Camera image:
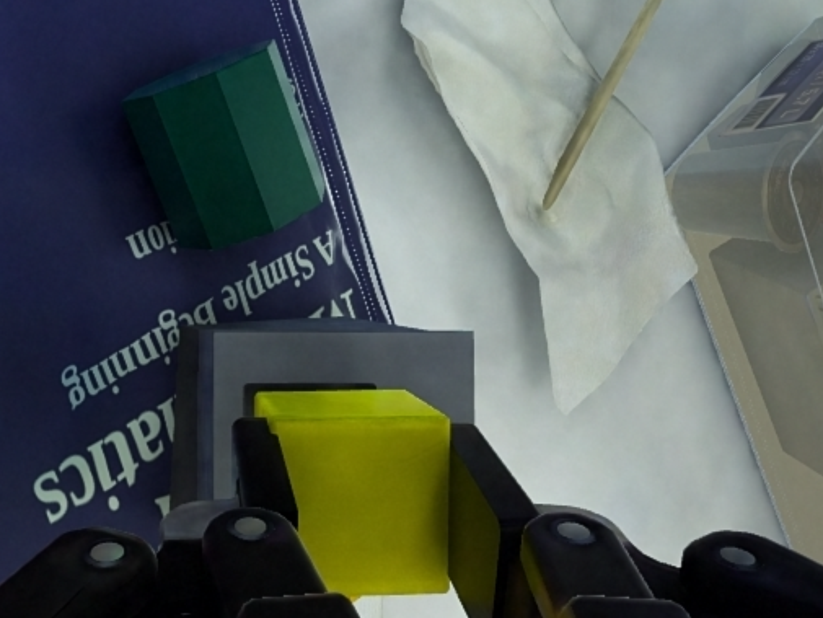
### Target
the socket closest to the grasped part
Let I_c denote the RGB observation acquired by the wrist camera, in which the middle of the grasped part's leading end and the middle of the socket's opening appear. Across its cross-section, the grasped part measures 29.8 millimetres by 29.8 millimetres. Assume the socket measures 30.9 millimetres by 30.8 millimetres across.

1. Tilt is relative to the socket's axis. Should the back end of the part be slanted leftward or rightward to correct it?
It should be slanted rightward.
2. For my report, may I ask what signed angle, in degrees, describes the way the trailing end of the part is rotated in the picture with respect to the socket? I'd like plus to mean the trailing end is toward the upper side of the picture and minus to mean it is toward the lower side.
-5.4°
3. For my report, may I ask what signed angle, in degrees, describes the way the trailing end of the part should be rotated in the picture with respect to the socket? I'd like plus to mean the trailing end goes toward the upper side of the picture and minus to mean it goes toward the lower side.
+5.4°
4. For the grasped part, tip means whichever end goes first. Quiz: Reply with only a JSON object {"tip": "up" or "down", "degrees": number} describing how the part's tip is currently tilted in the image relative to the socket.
{"tip": "up", "degrees": 5.4}
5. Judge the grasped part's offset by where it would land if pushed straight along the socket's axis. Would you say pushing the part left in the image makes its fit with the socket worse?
Yes
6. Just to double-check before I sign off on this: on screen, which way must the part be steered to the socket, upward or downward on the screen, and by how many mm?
Downward, 1.0 mm
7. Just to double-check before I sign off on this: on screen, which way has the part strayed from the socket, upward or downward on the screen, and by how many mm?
Upward, 1.0 mm
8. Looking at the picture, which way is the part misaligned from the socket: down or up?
Up
